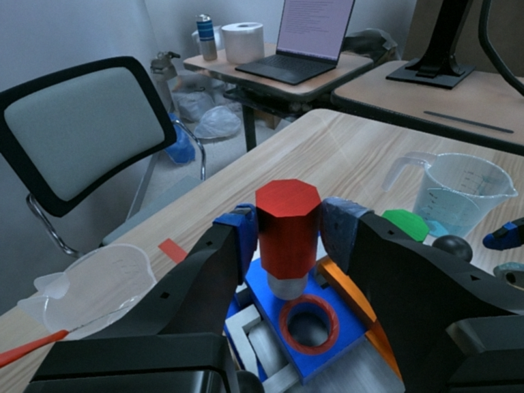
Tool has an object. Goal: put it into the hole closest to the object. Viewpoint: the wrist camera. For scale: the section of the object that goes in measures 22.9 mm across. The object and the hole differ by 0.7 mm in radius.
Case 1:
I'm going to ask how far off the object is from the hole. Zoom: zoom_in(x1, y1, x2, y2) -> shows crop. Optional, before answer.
zoom_in(170, 153, 410, 393)
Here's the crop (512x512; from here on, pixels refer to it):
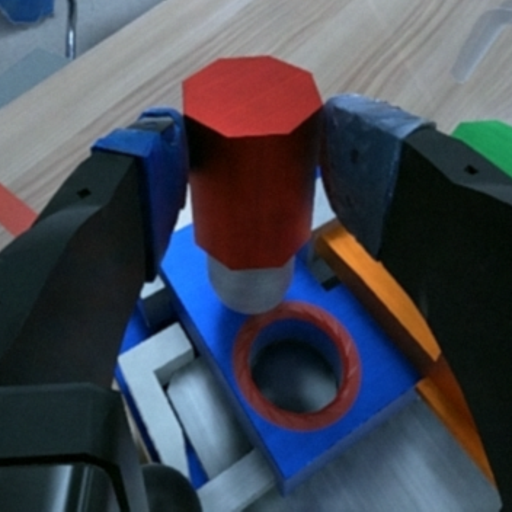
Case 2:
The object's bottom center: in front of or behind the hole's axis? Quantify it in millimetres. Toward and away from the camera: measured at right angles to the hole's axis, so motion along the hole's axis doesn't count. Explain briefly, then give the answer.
Bottom at (249, 281), hole at (295, 360)
Gap along the axis ≈ 9.8 mm
Pushed straight in, it lands at (250, 298)
Its miss has a component of 55.5 px away from the viewer
Scale that way ≈ 3.58 px/mm
Offset = 55.5 / 3.58 = 15.5 mm
Final answer: 15.5 mm behind
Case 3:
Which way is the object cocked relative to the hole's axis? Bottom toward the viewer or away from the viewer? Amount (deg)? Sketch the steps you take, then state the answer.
Bottom at (249, 281)
50 mm back along its center line: (250, 141)
If it were straight, that would be at (249, 158)
The difference has a component of 18.1 px away from the viewer
At about 3.42 px/mm, that's 18.1 / 3.42 = 5.3 mm
Its back end leans asin(5.3 / 50) = 6° that way, so its bottom points toward the viewer
Final answer: 6° toward
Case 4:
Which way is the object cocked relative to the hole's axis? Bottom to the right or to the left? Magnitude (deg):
0°
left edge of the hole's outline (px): (245, 353)
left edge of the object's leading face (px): (211, 277)
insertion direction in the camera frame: [0.07, 0.75, 0.66]
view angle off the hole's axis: 23°
